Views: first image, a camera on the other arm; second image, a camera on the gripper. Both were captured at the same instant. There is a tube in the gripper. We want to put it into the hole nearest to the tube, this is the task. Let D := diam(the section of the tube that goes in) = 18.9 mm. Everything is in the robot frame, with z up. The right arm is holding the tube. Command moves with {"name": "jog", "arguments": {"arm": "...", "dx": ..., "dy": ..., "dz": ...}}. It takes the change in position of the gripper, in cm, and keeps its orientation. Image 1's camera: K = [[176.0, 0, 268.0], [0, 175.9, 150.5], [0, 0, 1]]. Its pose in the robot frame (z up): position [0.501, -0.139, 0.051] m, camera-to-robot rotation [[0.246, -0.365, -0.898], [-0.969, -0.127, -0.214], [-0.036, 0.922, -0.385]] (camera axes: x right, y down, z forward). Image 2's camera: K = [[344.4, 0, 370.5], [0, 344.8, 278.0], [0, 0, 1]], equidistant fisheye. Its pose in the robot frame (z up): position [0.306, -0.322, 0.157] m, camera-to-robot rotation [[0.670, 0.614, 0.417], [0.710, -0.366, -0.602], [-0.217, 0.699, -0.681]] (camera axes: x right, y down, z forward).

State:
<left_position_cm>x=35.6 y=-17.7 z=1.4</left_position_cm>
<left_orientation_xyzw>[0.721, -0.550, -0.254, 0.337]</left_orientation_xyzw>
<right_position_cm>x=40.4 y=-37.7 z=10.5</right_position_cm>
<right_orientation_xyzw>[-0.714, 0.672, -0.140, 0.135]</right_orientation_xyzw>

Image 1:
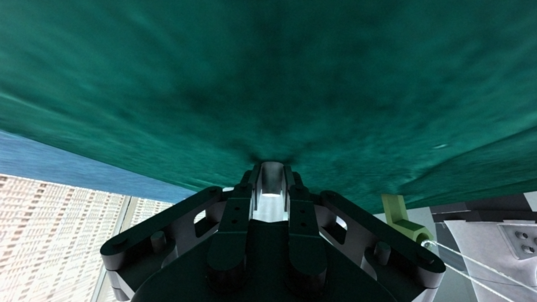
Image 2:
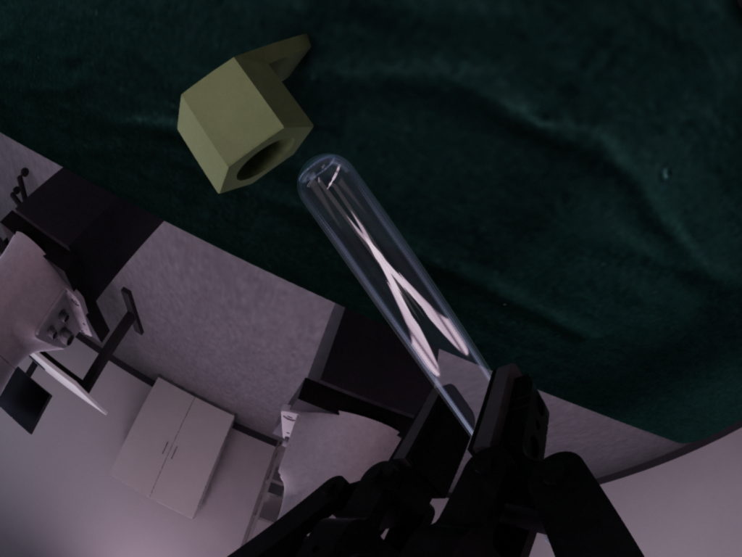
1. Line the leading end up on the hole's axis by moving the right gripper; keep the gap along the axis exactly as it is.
{"name": "jog", "arguments": {"arm": "right", "dx": -0.1, "dy": -1.4, "dz": 0.2}}
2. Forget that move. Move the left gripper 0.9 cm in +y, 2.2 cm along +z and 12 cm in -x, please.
{"name": "jog", "arguments": {"arm": "left", "dx": -12.0, "dy": 0.9, "dz": 2.2}}
